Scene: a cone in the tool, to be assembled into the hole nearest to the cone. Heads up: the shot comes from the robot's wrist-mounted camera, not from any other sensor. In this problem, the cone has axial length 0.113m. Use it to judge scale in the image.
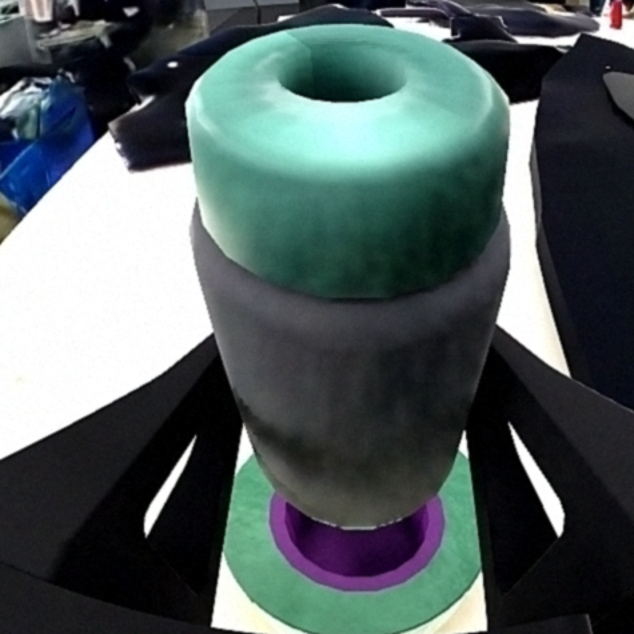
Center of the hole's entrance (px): [356, 514]
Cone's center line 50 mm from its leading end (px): [353, 361]
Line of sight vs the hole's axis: 24.8 degrees
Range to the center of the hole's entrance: 19.7 cm
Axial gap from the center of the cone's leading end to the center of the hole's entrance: 57 mm
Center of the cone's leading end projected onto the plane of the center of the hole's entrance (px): [356, 526]
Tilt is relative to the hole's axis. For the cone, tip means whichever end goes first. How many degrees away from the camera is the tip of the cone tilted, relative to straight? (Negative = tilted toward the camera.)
10.9°
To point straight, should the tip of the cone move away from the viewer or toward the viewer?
toward
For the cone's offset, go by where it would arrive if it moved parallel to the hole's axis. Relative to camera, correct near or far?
Far
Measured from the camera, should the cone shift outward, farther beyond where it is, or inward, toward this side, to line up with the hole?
Outward
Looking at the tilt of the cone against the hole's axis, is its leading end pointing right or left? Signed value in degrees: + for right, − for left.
-0.4
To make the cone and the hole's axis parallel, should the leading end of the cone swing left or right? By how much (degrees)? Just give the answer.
Right, 0.4 degrees
